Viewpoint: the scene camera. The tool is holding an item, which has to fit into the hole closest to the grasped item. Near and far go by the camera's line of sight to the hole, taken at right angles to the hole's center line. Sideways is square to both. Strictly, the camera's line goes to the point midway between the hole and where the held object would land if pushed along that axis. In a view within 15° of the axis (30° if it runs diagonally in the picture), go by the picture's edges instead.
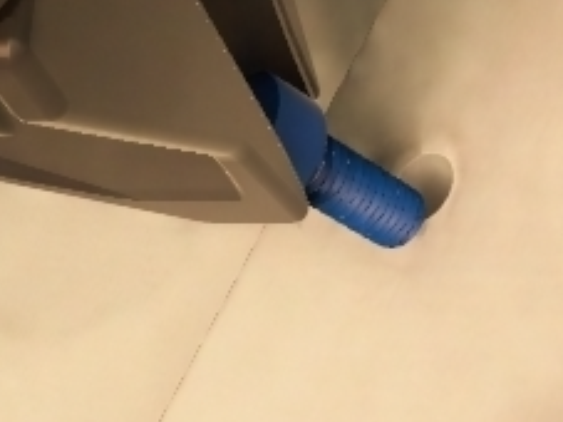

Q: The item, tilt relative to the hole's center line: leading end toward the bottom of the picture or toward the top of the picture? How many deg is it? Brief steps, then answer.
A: Leading end at [398, 218]
10 mm back along its center line: [344, 185]
If it were straight, that would be at [347, 183]
The difference has a component of 3.9 px toward the bottom of the picture
At about 8.82 px/mm, that's 3.9 / 8.82 = 0.4 mm
Its tail end leans asin(0.4 / 10) = 2° that way, so its leading end points toward the top of the picture
Final answer: 2° up
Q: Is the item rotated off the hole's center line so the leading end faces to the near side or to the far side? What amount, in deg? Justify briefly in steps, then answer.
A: If it were straight, the item would be seen about 46° from end-on
It's seen about 47° from end-on
Its tail end leans 47 - 46 = 1° to the far side, so its leading end points to the near side
Final answer: 1° to the near side
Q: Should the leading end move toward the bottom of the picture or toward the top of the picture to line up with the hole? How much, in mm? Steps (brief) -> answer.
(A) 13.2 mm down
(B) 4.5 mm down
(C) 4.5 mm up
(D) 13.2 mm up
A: Leading end at [398, 218], hole at [421, 187]
Gap along the axis ≈ 1.6 mm
Pushed straight in, it lands at [406, 224]
Its miss has a component of 38.4 px toward the bottom of the picture
Scale that way ≈ 8.46 px/mm
Offset = 38.4 / 8.46 = 4.5 mm
Final answer: C
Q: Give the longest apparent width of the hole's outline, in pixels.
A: 75
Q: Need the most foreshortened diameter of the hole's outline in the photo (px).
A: 51
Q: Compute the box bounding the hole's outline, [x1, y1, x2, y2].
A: [391, 153, 452, 221]
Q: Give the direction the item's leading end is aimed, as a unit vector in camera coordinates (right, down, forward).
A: [0.67, 0.28, 0.68]
